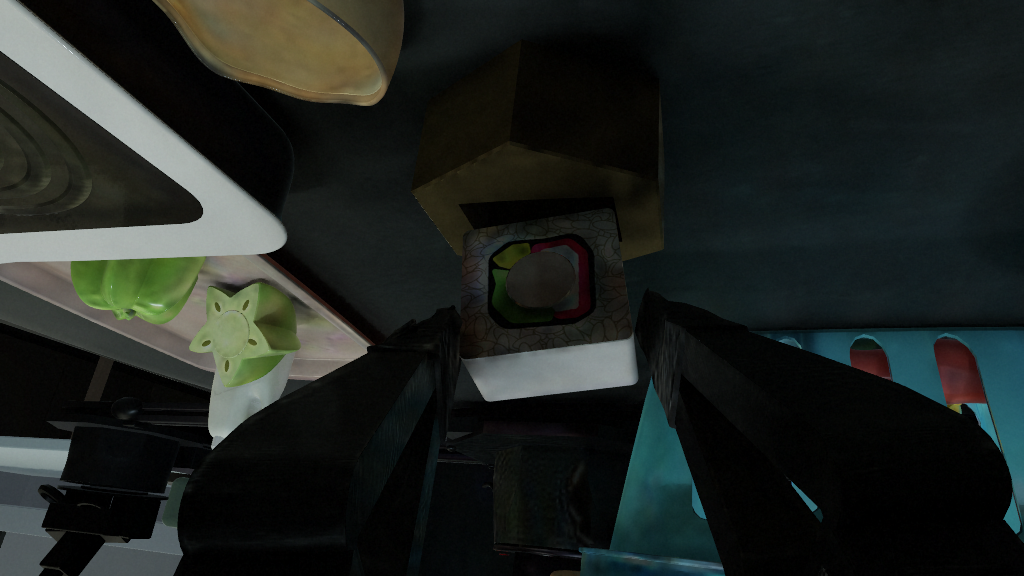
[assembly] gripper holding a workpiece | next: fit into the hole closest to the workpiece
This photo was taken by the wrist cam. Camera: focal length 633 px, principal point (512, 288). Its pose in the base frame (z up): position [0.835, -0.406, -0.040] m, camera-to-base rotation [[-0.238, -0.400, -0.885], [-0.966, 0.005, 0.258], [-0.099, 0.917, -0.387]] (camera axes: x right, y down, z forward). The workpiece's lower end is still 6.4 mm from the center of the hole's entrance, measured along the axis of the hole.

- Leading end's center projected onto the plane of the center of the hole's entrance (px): (546, 224)

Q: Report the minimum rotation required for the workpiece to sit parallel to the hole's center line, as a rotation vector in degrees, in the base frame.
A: [-10, -11, 0]

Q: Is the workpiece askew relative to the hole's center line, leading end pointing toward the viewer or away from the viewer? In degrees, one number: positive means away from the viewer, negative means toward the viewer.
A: +13

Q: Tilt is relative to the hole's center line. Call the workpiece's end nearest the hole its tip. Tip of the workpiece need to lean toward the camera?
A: Yes
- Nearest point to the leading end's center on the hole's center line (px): (540, 245)
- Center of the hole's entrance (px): (542, 223)

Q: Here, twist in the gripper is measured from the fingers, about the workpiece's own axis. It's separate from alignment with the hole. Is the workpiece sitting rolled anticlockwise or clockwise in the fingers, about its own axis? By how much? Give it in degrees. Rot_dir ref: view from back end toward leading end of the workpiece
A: 11° anticlockwise
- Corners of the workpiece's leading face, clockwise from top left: (462, 231), (613, 206), (620, 260), (484, 280)
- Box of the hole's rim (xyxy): [457, 195, 622, 246]
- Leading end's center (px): (544, 246)
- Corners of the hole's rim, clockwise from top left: (457, 203), (613, 195), (622, 242), (484, 246)
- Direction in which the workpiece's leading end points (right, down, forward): [-0.02, -0.81, 0.59]

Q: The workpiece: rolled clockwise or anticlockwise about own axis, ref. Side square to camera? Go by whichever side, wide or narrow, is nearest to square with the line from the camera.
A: Anticlockwise

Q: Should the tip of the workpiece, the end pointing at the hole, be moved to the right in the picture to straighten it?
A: Yes
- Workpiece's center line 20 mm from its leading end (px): (548, 311)
